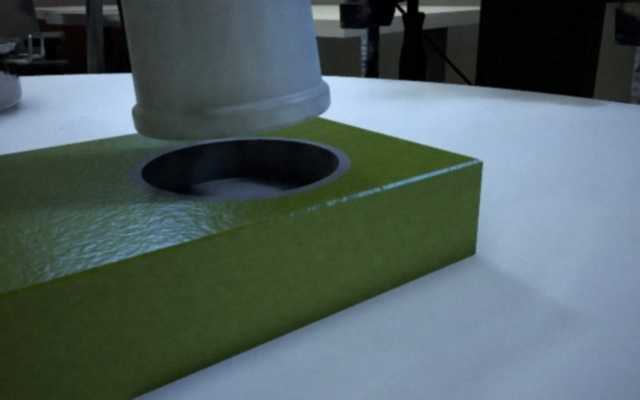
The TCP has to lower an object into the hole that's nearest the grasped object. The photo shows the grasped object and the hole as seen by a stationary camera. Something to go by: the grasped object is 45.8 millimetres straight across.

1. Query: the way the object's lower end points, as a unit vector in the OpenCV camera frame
[0.10, 0.93, 0.34]
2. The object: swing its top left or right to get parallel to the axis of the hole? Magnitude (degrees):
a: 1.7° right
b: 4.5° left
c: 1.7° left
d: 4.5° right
d
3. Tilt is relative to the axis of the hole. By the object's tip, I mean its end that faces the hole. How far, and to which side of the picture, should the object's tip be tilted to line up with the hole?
4.5° to the left
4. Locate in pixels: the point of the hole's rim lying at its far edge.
(240, 139)
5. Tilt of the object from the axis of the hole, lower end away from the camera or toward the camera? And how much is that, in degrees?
toward, 1.0°
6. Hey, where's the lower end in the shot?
(235, 116)
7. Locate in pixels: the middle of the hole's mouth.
(242, 163)
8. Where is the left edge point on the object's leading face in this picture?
(136, 129)
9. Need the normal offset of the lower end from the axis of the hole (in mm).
1.0 mm
